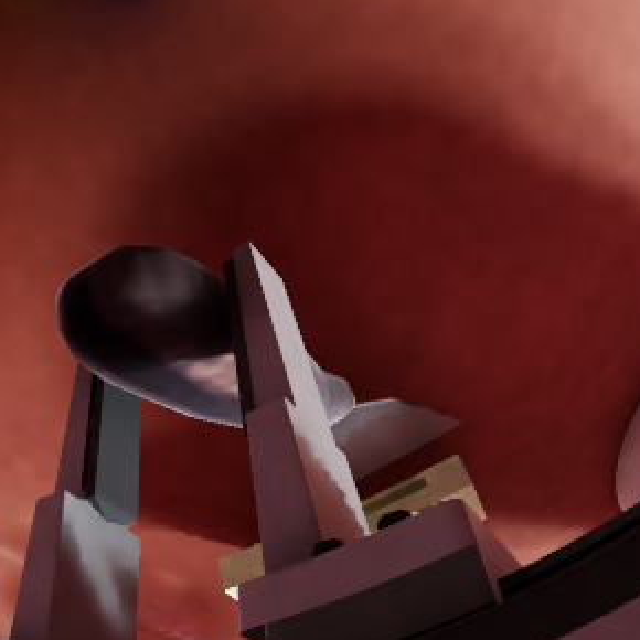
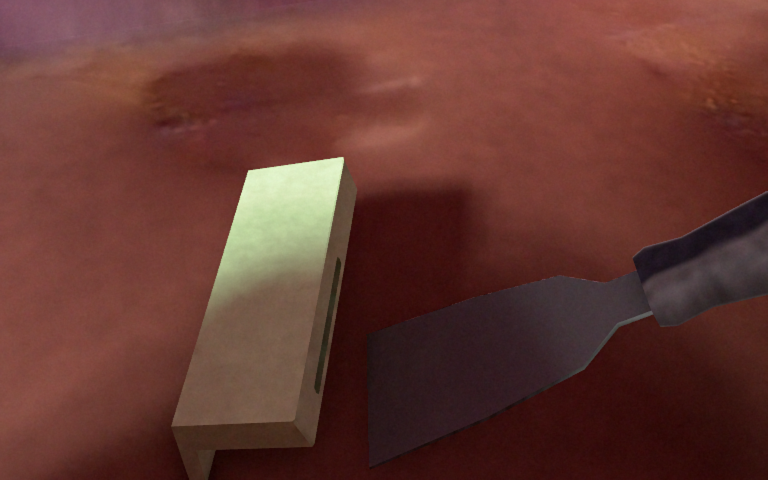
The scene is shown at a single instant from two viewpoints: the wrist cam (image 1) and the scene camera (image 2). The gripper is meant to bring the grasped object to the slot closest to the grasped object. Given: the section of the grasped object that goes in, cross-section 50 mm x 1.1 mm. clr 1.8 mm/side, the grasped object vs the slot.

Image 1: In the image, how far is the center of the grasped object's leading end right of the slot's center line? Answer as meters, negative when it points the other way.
0.0233
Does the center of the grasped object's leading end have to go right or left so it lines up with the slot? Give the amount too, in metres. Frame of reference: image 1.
left, 0.0233 m
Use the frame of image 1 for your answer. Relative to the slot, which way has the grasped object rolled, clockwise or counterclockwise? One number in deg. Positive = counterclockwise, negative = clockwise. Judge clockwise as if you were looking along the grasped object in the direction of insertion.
-1
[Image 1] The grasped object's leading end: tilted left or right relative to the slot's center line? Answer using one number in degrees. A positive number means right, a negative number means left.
8
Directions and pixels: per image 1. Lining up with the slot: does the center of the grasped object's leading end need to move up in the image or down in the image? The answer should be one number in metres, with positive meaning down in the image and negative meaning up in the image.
0.0109
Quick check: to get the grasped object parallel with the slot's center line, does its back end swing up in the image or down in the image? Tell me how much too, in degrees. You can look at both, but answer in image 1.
up, 17°
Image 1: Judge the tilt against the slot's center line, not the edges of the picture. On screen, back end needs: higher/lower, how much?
Higher, 17°
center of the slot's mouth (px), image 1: x=367, y=509
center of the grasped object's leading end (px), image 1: x=406, y=452
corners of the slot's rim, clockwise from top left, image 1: x=306, y=531, x=425, y=476, x=429, y=484, x=309, y=539
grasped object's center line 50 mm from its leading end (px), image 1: x=366, y=433
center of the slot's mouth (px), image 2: x=328, y=321
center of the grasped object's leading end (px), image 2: x=368, y=396
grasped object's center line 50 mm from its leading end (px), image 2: x=511, y=342
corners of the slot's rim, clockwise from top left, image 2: x=337, y=254, x=341, y=262, x=318, y=396, x=313, y=389
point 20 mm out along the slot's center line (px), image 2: x=385, y=316
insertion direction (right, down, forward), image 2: [-0.96, 0.10, 0.28]
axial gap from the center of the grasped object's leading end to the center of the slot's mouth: 0.0141 m
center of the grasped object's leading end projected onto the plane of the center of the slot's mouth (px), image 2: x=326, y=399
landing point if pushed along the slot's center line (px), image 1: x=414, y=467
